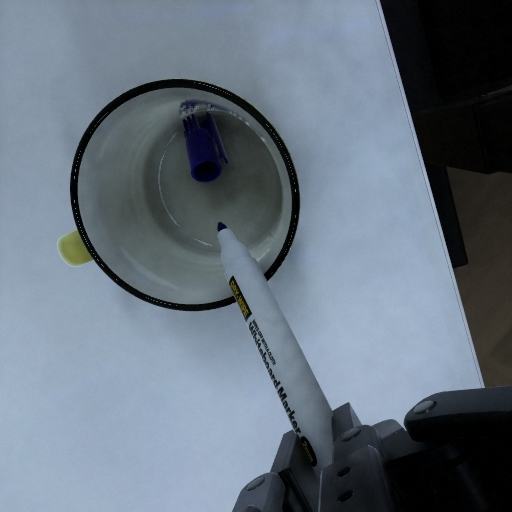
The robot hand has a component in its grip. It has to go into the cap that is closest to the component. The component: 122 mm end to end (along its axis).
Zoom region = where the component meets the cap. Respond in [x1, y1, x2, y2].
[140, 110, 310, 280]
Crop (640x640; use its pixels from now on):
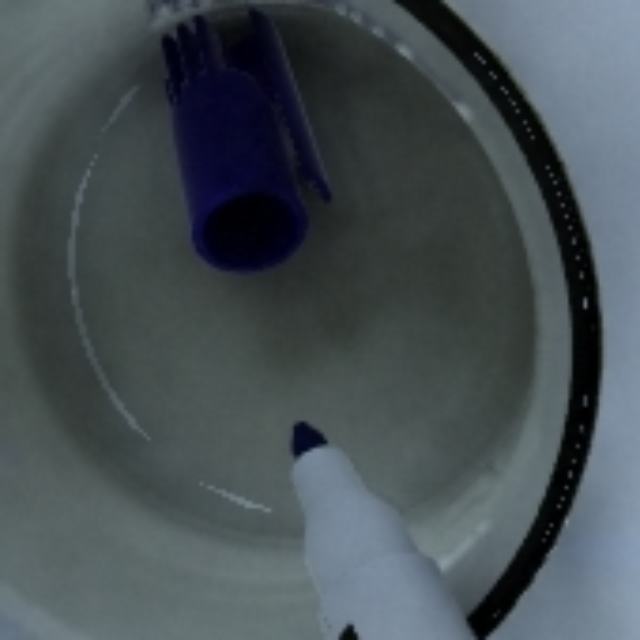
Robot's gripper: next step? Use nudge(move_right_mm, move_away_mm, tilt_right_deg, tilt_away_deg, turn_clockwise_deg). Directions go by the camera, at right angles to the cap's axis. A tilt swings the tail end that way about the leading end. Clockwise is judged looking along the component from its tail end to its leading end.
nudge(0.0, -1.9, -9, 2, 0)
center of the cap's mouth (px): [250, 231]
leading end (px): [299, 424]
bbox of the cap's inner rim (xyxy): [202, 193, 298, 267]
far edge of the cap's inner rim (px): [259, 266]
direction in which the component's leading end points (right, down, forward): [-0.37, -0.73, 0.57]
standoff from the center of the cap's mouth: 33.3 mm
